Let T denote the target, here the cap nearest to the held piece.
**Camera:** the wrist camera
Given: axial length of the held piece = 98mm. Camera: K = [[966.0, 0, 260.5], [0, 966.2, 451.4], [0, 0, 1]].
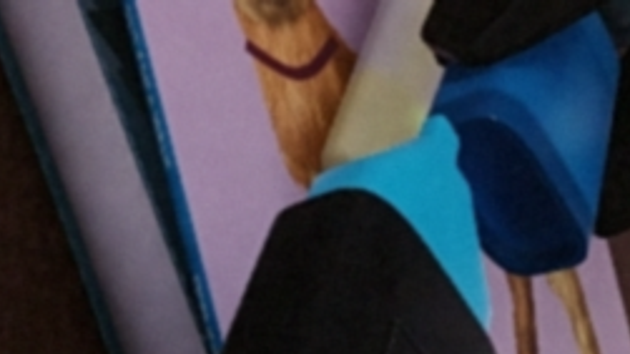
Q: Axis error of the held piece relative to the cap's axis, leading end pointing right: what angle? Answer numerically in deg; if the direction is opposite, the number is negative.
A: -1

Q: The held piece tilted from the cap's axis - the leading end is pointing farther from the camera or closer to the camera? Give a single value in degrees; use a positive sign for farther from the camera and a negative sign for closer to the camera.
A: 6

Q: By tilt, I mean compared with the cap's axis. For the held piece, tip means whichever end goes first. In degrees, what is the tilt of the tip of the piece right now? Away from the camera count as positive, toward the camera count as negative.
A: +6°

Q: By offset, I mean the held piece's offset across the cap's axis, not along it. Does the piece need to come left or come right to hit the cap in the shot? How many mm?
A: Right, 9.1 mm

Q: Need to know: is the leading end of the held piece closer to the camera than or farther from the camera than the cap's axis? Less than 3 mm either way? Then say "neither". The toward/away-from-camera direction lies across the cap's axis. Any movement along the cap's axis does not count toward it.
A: Closer

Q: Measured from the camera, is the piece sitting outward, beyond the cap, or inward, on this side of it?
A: Inward
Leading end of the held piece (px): (443, 127)
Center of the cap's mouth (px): (505, 203)
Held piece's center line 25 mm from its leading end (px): (391, 298)
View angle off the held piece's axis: 39°
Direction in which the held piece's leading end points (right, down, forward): [0.29, -0.81, 0.51]
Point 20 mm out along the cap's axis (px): (468, 337)
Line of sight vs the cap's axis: 48°
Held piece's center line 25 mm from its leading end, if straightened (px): (383, 314)
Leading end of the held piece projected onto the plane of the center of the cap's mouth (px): (453, 97)
